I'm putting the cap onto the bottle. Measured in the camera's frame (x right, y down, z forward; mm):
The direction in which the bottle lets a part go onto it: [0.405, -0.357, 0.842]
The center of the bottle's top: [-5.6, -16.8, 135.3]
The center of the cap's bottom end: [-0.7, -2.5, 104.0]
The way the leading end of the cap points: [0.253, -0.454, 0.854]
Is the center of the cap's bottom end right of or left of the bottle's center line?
right
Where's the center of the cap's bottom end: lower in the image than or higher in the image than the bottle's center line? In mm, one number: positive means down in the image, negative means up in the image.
1
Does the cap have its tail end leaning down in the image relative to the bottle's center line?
yes
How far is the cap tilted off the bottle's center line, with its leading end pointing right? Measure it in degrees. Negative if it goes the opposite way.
-9
